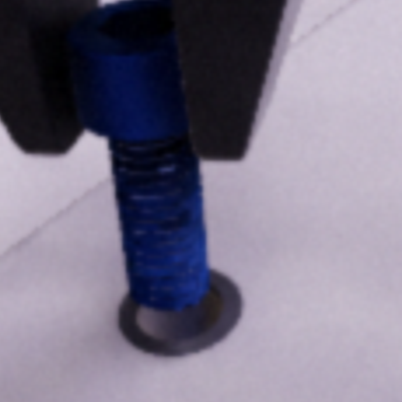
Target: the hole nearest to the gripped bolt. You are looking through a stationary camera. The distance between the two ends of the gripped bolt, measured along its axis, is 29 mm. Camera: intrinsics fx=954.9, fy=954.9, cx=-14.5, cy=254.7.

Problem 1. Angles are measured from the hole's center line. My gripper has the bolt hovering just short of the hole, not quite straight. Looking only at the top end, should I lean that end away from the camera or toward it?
Toward the camera.
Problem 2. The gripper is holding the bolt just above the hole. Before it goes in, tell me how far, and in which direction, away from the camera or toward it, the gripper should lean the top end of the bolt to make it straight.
5.5 degrees, toward the camera
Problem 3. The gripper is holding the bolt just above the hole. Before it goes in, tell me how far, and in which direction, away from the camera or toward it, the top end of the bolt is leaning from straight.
5.5 degrees, away from the camera
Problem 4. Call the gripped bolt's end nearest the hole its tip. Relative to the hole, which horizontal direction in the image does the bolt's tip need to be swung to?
Right
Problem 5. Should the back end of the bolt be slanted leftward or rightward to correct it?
It should be slanted leftward.
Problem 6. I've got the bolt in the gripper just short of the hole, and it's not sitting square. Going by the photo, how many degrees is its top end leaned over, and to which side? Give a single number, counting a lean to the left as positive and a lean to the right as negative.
-6.2°
